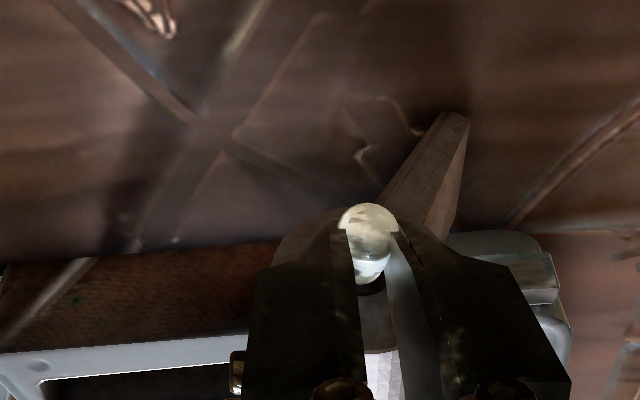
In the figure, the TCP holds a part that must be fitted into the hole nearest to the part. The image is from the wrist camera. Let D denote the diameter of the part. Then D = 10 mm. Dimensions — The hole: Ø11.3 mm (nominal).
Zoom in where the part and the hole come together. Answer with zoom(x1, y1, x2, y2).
zoom(230, 120, 460, 350)
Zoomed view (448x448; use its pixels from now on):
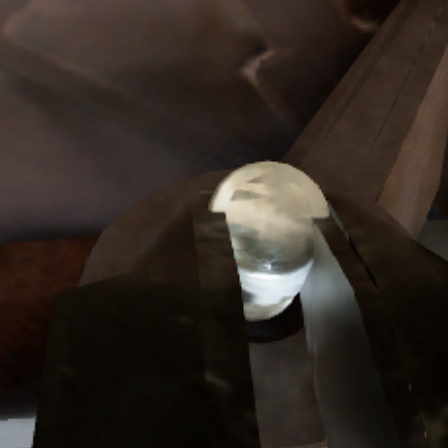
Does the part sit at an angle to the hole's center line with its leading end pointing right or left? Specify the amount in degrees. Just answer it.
left, 3.3°
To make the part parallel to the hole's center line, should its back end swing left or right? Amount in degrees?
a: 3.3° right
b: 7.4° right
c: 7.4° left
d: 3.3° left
d
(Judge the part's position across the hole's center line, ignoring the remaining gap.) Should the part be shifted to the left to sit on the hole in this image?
No
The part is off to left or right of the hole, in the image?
Left
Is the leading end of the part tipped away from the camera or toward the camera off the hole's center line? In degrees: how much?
away, 27.6°
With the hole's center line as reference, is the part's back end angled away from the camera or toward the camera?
toward
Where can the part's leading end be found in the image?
(252, 276)
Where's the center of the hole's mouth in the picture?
(257, 296)
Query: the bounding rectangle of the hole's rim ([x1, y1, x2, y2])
[199, 252, 316, 343]
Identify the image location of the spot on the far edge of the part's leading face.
(255, 231)
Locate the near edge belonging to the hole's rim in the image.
(256, 343)
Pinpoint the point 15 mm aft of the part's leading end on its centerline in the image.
(263, 239)
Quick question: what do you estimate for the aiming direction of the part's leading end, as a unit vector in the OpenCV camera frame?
[-0.01, 0.29, 0.96]
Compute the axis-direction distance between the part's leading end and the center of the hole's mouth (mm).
3 mm
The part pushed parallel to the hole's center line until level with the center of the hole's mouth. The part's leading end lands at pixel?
(251, 295)
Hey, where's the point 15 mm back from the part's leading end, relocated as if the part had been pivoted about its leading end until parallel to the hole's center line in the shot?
(255, 167)
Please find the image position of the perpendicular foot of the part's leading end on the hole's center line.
(258, 277)
